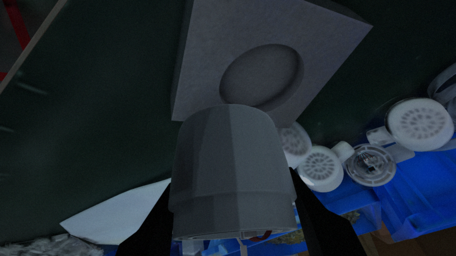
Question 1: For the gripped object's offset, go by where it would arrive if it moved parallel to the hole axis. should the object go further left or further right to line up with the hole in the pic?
further right
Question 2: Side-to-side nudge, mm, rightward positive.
30.4 mm
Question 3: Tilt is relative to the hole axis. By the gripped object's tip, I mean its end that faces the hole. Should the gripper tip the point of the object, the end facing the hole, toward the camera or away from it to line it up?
Away from it
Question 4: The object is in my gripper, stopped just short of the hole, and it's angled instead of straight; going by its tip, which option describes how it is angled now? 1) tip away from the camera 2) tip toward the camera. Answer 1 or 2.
2
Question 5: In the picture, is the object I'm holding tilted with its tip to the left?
No
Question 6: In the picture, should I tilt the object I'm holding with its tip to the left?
Yes
